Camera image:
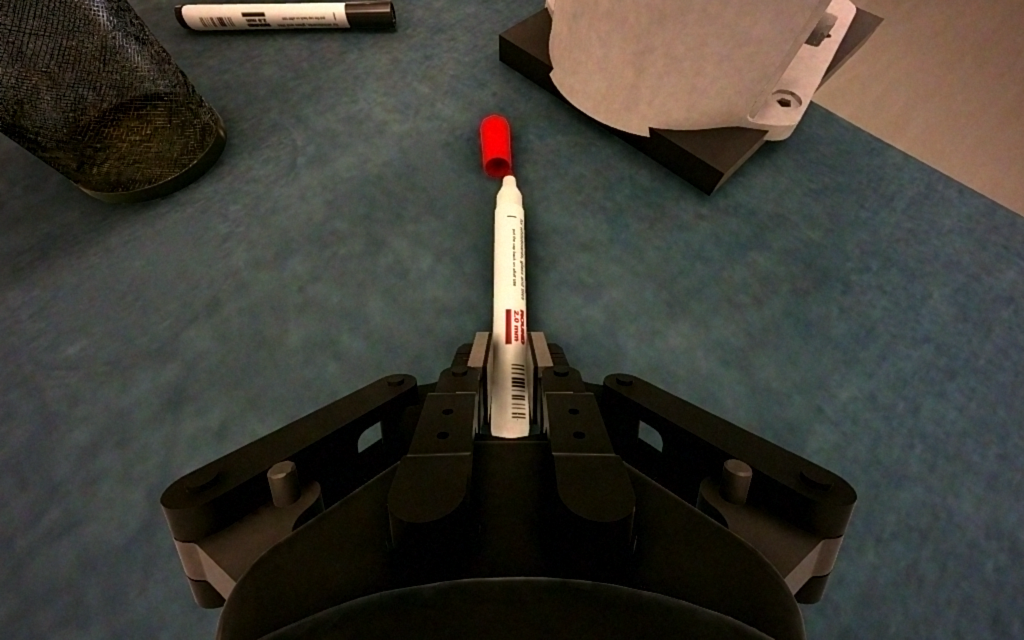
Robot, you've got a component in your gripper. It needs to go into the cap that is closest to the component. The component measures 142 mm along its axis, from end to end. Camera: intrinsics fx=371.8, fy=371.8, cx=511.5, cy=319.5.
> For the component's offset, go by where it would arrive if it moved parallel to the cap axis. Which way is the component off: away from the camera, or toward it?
toward
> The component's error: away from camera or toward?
Toward the camera.
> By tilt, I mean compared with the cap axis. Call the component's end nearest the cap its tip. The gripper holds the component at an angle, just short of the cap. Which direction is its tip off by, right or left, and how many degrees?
Right, 4 degrees
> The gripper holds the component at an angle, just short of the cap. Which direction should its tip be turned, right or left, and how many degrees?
Left, 4 degrees
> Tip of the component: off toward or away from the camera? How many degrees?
Toward, 3°
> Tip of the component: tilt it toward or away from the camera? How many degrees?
Away, 3°
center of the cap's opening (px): (497, 167)
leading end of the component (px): (509, 171)
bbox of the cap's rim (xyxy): [485, 157, 509, 176]
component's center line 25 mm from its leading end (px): (509, 210)
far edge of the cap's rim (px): (498, 176)
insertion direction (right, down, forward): [-0.07, -0.91, 0.41]
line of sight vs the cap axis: 43°
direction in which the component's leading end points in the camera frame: [-0.01, -0.93, 0.36]
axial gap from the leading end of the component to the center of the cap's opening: 11.2 mm
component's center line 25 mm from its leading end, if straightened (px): (512, 208)
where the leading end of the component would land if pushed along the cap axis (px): (507, 155)
